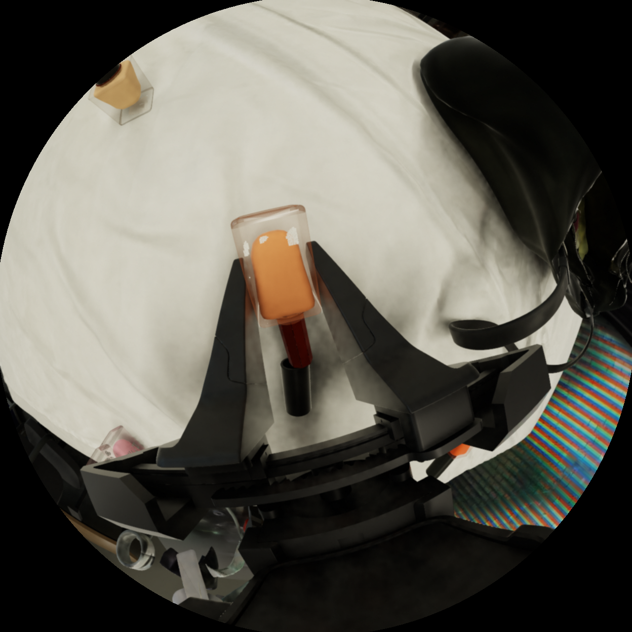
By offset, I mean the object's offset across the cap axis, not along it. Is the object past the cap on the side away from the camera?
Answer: No
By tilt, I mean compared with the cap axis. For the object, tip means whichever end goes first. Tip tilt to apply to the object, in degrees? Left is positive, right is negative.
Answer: +9°
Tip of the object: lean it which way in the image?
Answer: Left
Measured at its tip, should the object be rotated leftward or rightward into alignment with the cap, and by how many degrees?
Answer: Leftward, 9°
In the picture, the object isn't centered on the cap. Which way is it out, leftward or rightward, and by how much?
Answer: Rightward, 3.6 mm
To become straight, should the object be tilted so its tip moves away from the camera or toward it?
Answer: It should be tilted so its tip moves toward the camera.
